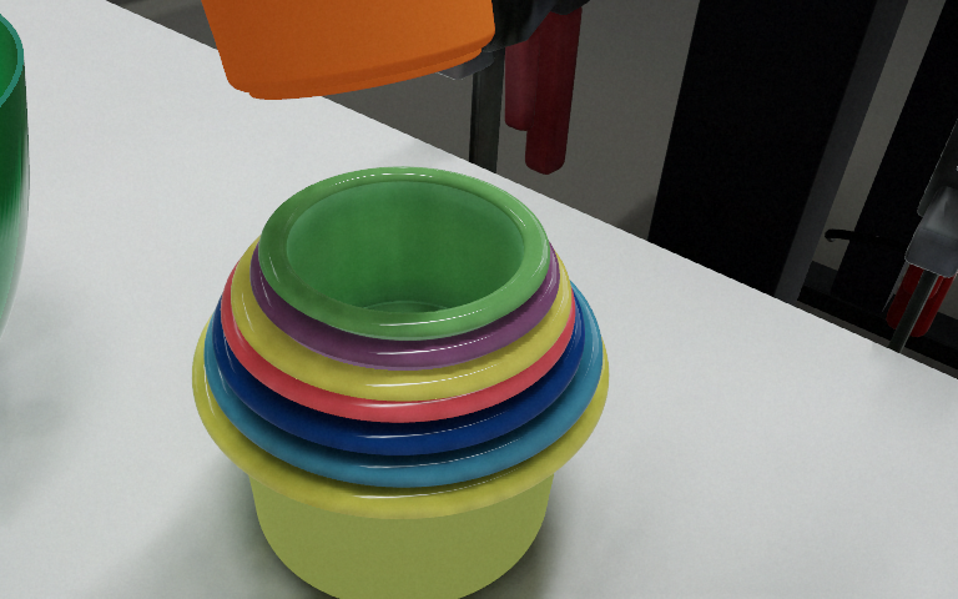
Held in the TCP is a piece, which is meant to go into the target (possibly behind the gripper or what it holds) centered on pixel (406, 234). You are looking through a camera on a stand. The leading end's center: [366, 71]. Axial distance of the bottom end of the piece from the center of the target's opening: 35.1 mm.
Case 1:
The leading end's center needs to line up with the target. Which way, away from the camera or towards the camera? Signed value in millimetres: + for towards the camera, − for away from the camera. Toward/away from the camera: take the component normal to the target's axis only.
-6.4

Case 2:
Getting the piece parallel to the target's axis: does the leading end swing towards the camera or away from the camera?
away

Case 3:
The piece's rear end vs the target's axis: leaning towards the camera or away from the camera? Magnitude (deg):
away, 16 degrees
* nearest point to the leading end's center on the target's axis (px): [408, 56]
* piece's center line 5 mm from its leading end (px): [359, 38]

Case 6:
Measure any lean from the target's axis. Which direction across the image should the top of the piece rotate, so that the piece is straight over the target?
Right
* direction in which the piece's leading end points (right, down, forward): [0.16, 0.90, 0.40]
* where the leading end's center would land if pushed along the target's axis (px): [370, 253]
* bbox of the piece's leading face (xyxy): [239, 44, 491, 103]
